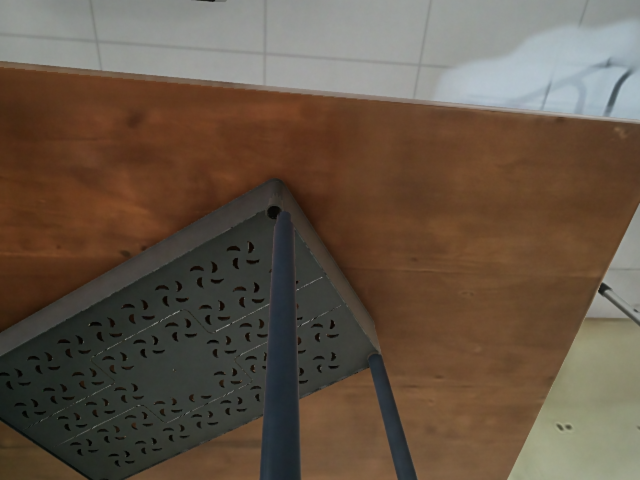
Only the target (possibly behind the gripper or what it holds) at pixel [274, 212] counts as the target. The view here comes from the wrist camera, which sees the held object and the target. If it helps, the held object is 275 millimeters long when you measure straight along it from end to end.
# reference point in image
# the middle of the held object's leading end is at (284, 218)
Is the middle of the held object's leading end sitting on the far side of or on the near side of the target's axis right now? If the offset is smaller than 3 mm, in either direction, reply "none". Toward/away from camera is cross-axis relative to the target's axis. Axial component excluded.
Near side
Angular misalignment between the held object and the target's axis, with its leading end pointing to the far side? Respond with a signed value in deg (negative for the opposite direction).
-1
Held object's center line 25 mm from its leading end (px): (284, 232)
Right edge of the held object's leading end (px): (292, 218)
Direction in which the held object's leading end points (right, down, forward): [-0.07, -0.50, 0.86]
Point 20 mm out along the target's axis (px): (274, 222)
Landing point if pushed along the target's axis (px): (284, 208)
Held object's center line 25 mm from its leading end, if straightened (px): (284, 232)
